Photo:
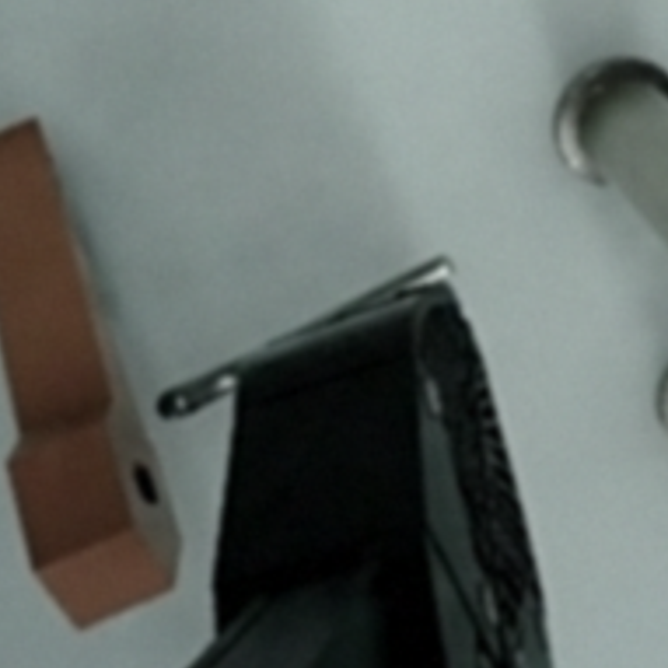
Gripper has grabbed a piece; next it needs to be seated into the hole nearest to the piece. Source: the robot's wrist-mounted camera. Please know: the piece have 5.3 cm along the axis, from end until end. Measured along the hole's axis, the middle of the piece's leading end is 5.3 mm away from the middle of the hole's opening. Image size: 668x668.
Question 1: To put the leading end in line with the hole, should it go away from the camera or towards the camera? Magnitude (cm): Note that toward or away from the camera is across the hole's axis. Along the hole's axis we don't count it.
Can't tell exactly from this view: probably between 0.8 cm towards and 0.2 cm away. A closer look or another angle would help.
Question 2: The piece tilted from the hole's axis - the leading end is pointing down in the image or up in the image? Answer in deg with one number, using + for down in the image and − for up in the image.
3.2
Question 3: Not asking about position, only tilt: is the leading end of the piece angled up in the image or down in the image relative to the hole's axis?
Down
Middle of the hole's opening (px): x=145, y=483
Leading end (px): x=158, y=412
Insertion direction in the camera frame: [-0.92, 0.39, -0.06]
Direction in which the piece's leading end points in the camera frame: [-0.90, 0.44, -0.07]
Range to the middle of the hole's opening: 21.9 cm
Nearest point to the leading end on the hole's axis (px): x=176, y=469
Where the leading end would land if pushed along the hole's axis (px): x=128, y=425
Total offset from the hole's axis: 0.9 cm
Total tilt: 3.2°
